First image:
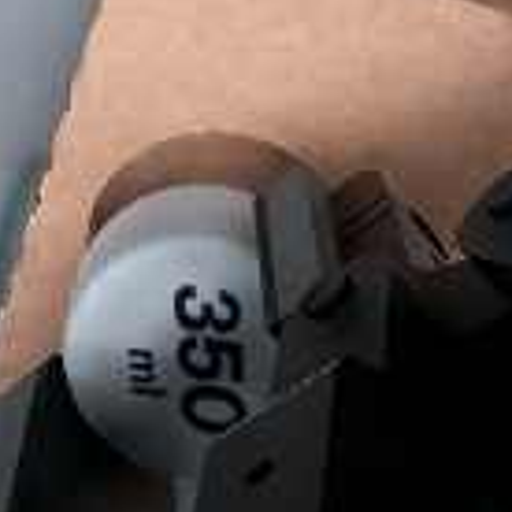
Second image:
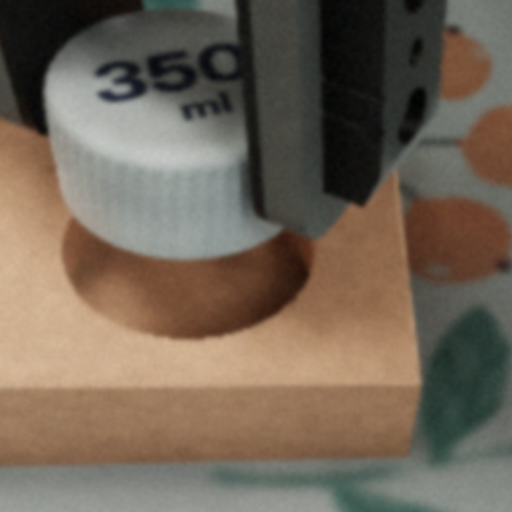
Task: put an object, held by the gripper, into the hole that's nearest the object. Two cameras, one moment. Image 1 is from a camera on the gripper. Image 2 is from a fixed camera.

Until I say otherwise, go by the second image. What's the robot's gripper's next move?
It's lined up and straight, so push it straight in.
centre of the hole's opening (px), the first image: [217, 254]
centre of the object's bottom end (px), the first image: [204, 303]
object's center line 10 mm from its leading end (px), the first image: [200, 344]
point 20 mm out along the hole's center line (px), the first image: [204, 332]
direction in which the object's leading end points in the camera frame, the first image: [0.10, -0.30, 0.95]
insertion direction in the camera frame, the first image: [0.13, -0.31, 0.94]
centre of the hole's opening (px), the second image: [191, 245]
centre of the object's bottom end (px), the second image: [188, 175]
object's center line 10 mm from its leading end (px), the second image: [183, 109]
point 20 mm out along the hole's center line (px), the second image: [184, 127]
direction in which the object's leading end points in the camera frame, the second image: [-0.16, 0.64, 0.75]
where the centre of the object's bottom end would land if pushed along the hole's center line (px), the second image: [193, 247]
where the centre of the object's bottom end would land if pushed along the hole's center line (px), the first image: [212, 254]

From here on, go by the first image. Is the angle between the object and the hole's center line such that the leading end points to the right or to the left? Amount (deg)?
1 degree left
